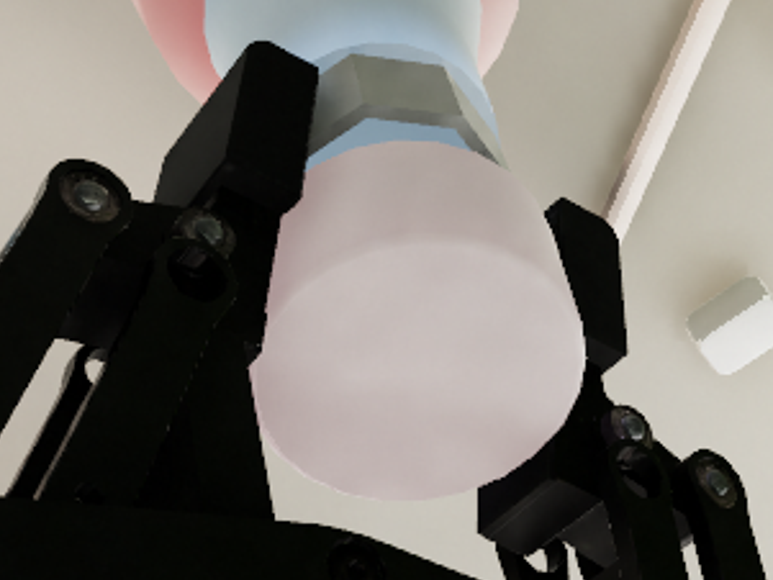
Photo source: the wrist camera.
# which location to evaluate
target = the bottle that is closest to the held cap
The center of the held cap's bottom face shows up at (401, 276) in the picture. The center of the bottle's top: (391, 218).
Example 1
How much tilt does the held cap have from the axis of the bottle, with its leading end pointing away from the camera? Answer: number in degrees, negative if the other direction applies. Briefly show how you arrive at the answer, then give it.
If it were straight, the held cap would be seen about 31° from end-on
It's seen about 35° from end-on
Its back end leans 35 - 31 = 4° away from the camera, so its leading end points towards the camera
Final answer: -4

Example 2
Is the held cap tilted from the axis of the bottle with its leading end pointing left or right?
right

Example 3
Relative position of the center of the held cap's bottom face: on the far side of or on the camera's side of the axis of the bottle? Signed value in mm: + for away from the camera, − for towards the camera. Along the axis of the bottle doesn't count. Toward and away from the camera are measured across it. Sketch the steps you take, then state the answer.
Leading end at (401, 276), bottle at (391, 218)
Gap along the axis ≈ 2.1 mm
Pushed straight on, it lands at (399, 265)
Its miss has a component of 47.4 px away from the camera
Scale that way ≈ 9.03 px/mm
Offset = 47.4 / 9.03 = 5.2 mm
Final answer: +5.2

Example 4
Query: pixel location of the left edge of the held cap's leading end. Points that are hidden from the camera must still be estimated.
(249, 310)

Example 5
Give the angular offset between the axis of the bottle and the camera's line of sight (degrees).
28°

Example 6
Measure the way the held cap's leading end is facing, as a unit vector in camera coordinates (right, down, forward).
[-0.12, -0.52, 0.85]
